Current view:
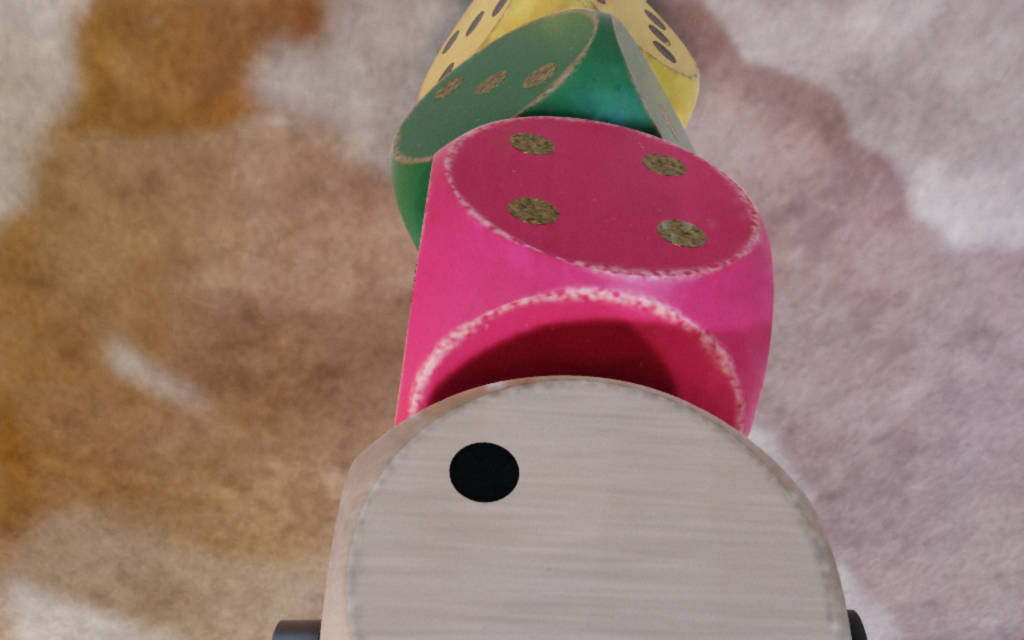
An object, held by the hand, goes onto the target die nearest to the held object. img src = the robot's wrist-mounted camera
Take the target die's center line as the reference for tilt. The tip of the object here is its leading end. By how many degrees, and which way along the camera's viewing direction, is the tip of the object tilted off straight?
13° toward the camera
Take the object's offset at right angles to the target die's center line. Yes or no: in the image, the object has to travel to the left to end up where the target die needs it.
No
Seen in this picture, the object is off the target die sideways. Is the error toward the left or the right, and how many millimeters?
Toward the left, 2.4 mm
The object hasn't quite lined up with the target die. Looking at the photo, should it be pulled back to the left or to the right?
It should be pulled back to the right.
